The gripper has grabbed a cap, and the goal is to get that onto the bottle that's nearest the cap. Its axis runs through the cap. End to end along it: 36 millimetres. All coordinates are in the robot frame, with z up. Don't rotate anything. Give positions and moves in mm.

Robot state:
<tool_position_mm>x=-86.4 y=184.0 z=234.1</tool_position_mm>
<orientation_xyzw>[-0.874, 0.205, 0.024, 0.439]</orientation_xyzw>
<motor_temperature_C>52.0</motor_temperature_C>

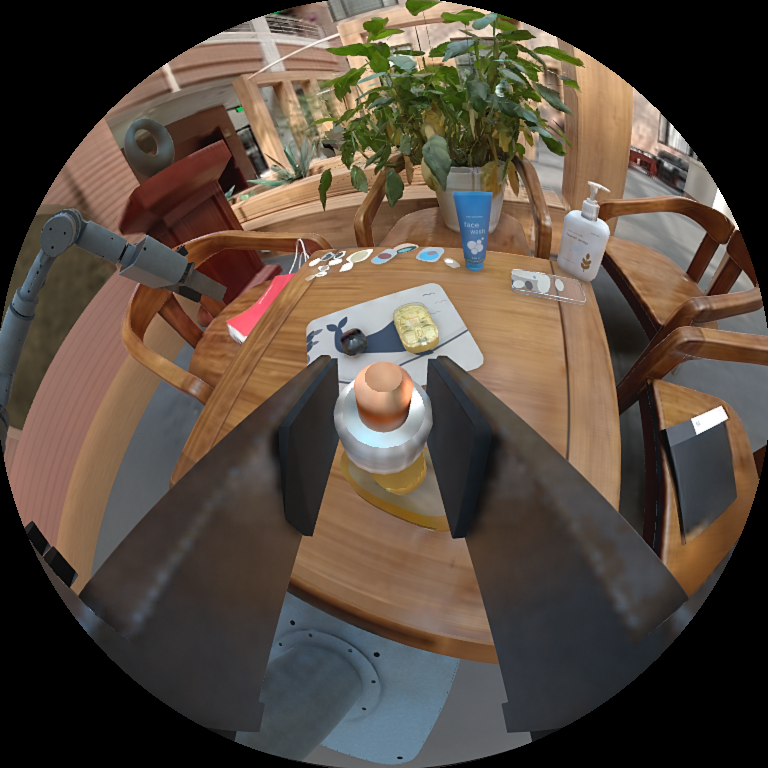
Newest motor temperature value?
52.0 C
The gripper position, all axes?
x=-86.4 y=184.0 z=234.1
